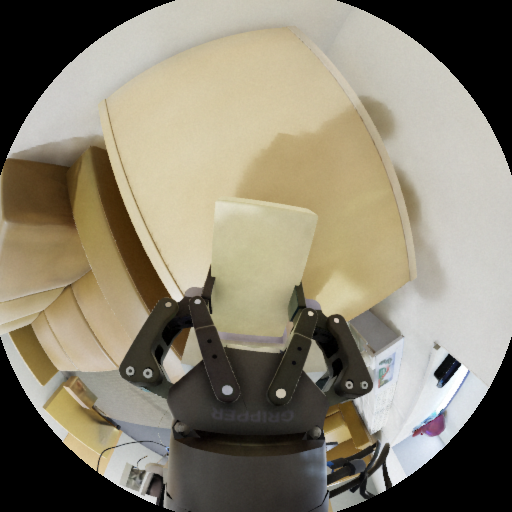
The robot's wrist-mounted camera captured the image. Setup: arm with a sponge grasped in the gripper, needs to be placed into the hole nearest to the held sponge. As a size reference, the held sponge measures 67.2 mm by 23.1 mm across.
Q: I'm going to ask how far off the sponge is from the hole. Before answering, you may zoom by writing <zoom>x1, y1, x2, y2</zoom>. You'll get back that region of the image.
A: <zoom>140, 180, 330, 370</zoom>
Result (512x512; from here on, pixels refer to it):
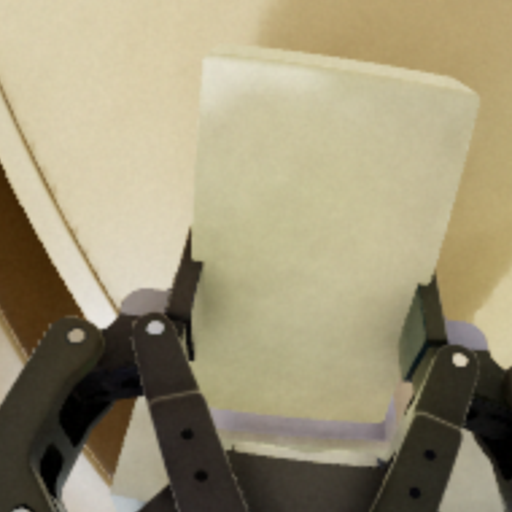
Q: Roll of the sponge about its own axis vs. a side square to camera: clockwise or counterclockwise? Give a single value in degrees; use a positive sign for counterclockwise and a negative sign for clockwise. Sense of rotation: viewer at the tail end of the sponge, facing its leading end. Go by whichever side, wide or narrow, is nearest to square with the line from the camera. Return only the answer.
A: +5.6
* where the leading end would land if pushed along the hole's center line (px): (286, 404)
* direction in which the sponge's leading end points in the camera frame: [-0.14, 0.90, 0.41]
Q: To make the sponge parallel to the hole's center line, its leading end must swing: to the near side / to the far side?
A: far side
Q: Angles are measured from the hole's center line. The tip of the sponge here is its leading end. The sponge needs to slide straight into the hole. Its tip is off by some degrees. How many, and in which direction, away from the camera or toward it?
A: 5.5 degrees, toward the camera.
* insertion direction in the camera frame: [-0.12, 0.86, 0.50]
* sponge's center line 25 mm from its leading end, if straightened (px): (295, 348)
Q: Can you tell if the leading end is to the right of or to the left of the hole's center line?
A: left
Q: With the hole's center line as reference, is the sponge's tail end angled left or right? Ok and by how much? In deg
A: right, 0.6°
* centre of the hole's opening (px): (298, 405)
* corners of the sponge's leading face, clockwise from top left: (199, 362), (376, 380), (383, 425), (189, 406)
